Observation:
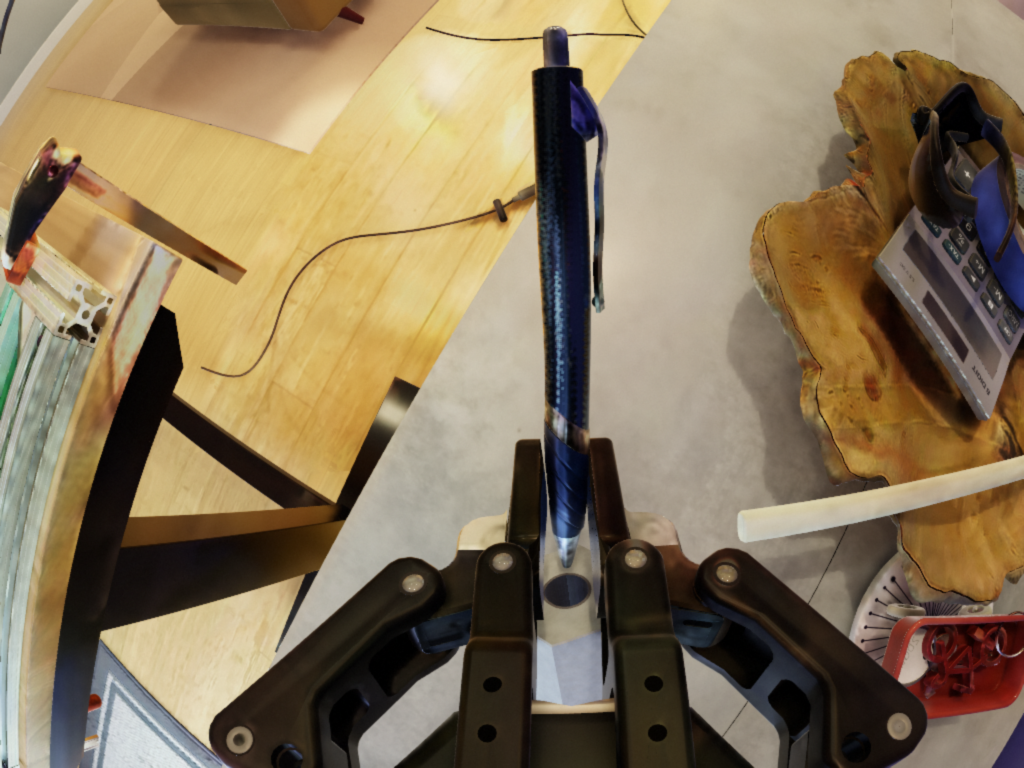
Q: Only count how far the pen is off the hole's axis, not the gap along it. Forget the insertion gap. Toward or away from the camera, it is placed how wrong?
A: Too far away from the camera

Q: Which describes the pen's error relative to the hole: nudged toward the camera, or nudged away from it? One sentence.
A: It's nudged away from the camera.

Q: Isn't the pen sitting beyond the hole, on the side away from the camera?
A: Yes

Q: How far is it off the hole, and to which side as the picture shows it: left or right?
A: 1.1 mm to the right

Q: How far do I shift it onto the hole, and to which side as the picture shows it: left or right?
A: 1.1 mm to the left

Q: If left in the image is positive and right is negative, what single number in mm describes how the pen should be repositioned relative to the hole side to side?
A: +1.1 mm

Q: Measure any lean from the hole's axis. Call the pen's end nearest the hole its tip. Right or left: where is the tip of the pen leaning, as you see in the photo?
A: left

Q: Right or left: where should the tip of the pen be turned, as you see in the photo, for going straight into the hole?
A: right

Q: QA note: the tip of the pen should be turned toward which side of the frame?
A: Right
